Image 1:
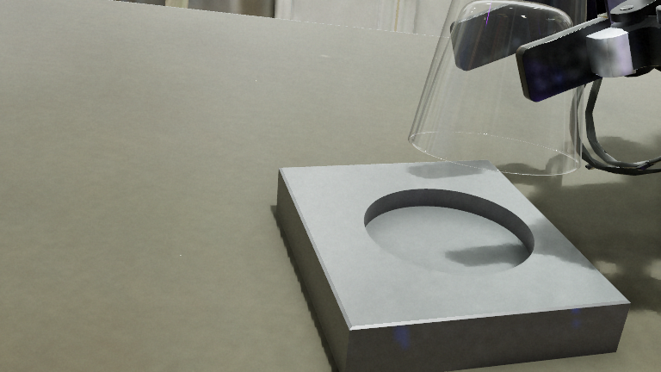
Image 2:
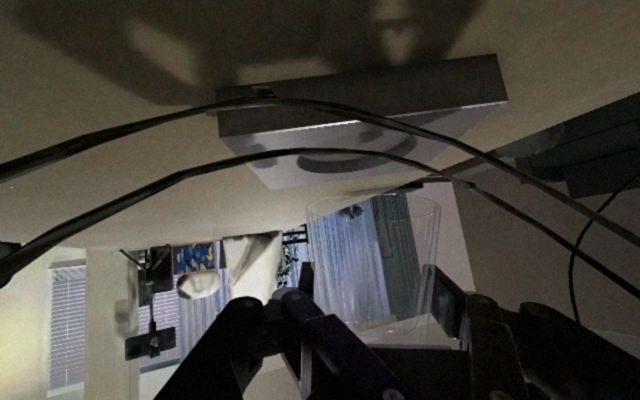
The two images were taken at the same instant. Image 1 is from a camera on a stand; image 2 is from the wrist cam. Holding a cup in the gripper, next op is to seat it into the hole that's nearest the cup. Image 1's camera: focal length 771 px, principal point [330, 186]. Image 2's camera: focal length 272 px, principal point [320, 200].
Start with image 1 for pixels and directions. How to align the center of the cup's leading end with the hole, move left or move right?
left

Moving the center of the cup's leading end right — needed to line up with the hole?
no

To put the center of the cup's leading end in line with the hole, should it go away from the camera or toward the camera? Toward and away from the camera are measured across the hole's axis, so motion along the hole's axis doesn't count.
toward

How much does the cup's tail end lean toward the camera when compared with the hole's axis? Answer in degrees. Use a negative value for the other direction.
-11
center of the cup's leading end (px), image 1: [492, 151]
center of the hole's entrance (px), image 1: [448, 227]
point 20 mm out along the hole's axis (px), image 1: [454, 189]
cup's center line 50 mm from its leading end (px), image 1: [512, 38]
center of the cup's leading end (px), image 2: [370, 210]
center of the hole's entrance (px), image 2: [355, 156]
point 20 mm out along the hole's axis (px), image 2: [360, 185]
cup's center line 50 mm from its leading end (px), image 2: [370, 301]
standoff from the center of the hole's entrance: 38 mm
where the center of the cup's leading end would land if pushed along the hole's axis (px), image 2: [359, 148]
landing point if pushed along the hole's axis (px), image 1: [478, 226]
